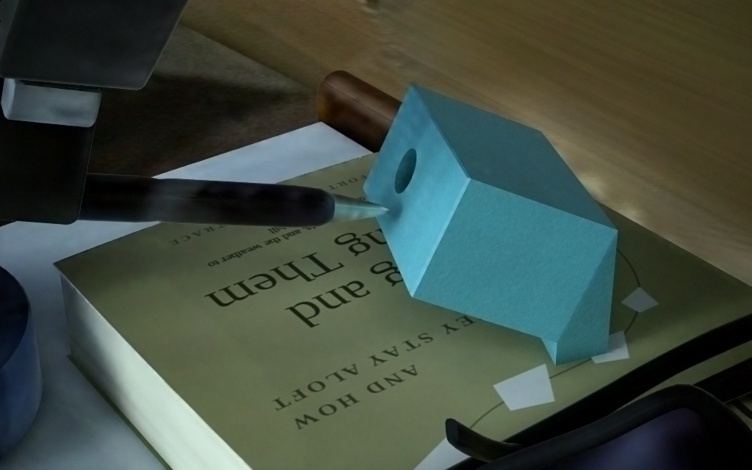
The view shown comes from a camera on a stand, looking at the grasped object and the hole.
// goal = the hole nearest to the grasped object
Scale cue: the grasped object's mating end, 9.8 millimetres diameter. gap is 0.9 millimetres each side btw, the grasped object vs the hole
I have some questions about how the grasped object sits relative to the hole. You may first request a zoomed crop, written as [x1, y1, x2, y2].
[220, 100, 430, 310]
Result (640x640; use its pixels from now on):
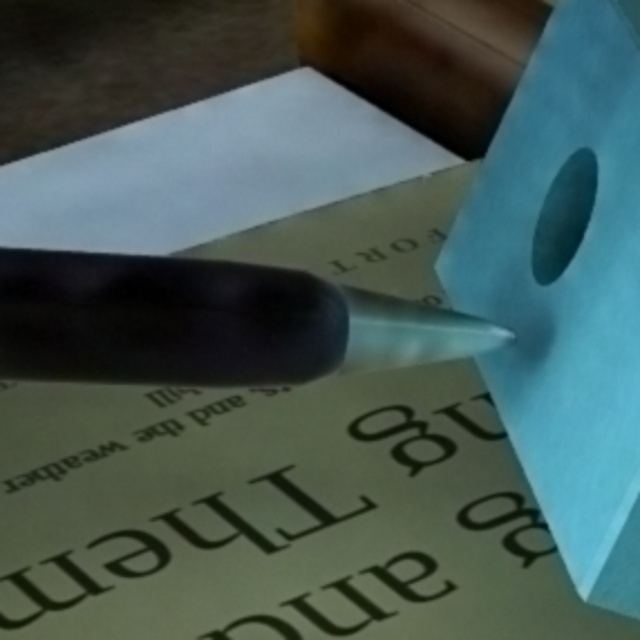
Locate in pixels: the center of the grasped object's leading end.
x=517, y=338
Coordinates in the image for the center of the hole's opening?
x=564, y=216
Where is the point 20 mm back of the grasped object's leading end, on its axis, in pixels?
x=271, y=327
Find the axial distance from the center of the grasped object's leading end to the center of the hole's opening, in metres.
0.003
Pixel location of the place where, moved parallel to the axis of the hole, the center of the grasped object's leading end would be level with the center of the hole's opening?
x=551, y=349
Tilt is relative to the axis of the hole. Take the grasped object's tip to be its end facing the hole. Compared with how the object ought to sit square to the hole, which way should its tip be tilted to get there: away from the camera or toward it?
Toward it
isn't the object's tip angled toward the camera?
no
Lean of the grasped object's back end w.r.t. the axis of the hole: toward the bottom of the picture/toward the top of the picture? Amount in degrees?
15° down
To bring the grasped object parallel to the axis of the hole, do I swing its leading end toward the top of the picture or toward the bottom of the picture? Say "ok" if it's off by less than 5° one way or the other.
Down
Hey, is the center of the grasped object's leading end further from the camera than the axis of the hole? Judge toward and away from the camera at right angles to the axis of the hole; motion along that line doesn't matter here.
No
